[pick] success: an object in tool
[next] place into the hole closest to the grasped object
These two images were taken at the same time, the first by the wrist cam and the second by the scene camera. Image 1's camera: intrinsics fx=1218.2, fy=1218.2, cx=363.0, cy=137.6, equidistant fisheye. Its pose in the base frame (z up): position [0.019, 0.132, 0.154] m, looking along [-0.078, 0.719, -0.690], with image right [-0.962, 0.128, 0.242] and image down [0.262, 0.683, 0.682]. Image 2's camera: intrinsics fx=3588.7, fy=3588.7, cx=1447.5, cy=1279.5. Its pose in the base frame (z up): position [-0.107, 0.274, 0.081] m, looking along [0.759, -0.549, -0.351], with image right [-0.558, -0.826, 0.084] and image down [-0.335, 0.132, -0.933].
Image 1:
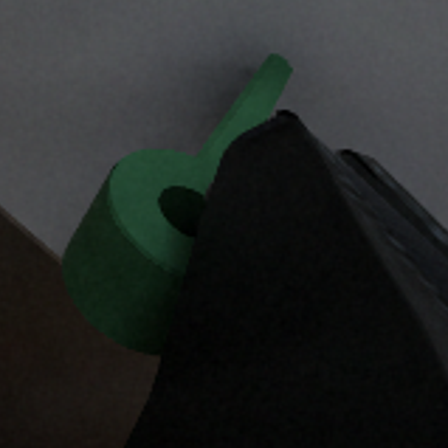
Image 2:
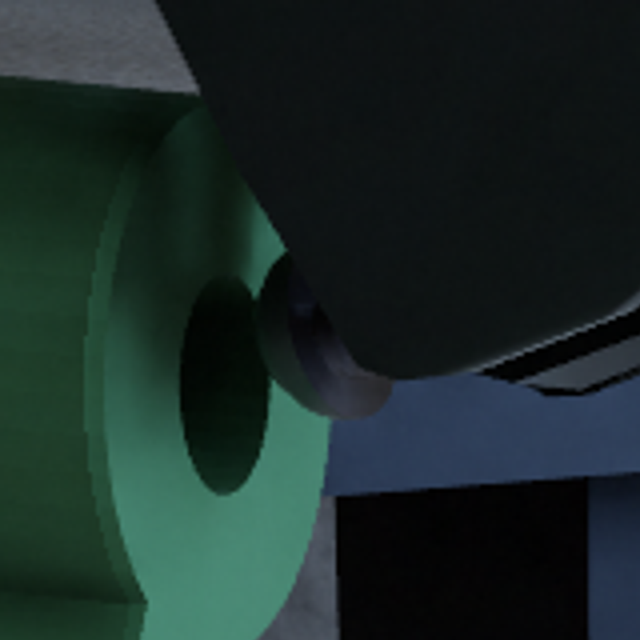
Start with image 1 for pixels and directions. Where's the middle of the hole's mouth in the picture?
(190, 212)
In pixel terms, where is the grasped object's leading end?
(219, 210)
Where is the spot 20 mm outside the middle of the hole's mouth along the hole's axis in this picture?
(275, 85)
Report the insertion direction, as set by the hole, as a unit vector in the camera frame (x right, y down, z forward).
[-0.52, 0.69, 0.50]
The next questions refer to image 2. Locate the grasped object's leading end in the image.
(291, 338)
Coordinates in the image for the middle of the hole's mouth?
(226, 385)
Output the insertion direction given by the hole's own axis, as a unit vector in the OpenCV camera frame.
[-0.99, -0.11, 0.07]
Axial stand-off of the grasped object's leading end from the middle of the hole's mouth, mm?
3 mm
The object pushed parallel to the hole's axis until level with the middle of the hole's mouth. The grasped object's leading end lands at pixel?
(205, 329)
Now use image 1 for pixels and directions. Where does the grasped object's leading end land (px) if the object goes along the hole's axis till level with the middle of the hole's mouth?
(206, 229)
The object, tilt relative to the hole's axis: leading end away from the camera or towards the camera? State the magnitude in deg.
Away, 6 degrees
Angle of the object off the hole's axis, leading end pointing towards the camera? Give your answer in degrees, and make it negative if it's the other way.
-6
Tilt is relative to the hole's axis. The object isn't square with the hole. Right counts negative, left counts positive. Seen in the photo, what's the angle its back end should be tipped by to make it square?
18°
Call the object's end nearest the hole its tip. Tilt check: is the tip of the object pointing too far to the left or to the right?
left
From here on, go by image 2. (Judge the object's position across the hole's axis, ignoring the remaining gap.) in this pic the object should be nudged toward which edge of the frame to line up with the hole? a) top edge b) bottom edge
b
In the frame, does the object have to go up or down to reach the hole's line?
It has to go down in the frame.
